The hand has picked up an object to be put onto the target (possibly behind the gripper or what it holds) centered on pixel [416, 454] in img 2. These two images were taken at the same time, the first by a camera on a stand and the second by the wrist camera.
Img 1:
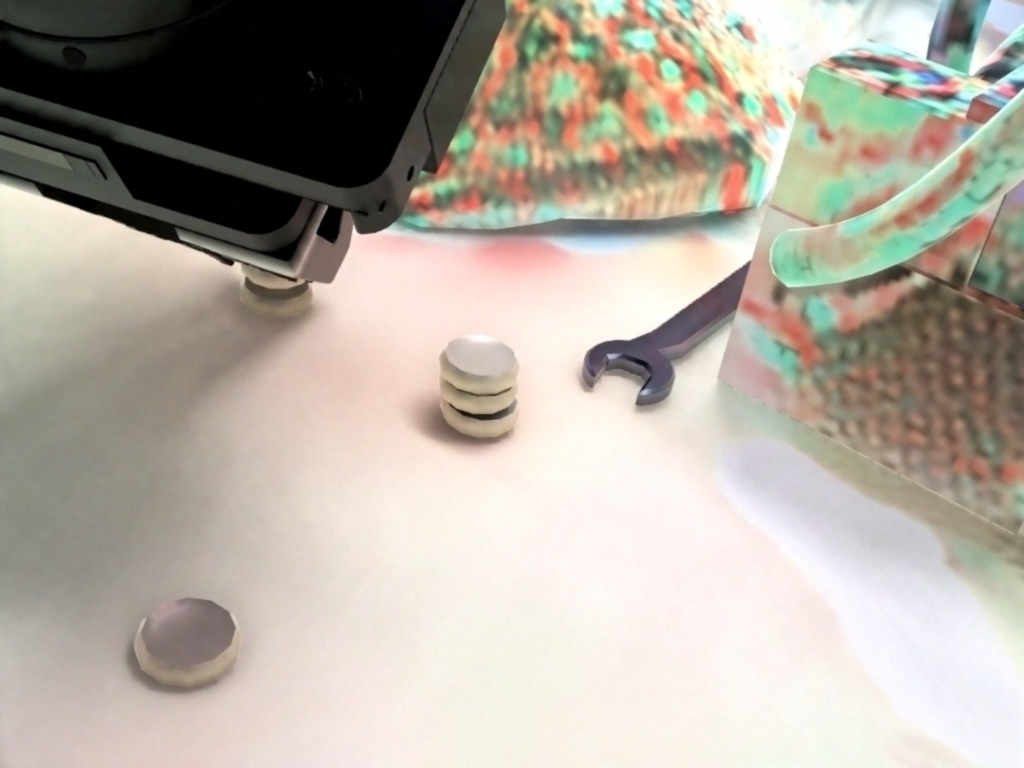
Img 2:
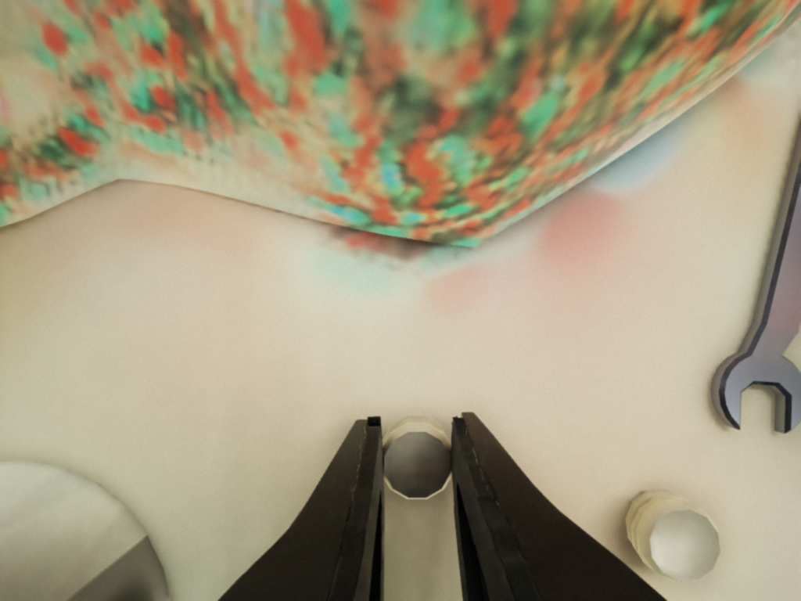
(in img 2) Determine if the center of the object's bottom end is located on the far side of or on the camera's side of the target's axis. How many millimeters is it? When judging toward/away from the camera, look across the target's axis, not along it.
0 mm
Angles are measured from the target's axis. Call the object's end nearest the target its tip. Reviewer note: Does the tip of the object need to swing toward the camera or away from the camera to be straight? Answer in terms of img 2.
The tip needs to swing 3.7° away from the camera.
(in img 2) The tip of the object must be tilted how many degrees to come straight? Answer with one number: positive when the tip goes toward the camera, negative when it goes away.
-3.7°
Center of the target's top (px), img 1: [276, 282]
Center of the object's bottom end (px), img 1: [277, 269]
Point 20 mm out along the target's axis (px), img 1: [280, 203]
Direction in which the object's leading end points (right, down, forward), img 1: [-0.12, 0.77, 0.63]
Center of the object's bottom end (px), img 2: [416, 457]
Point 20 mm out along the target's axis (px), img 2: [419, 484]
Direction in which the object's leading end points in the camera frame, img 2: [0.01, 0.00, 1.00]
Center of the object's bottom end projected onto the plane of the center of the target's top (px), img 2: [416, 453]
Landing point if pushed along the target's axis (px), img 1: [277, 282]
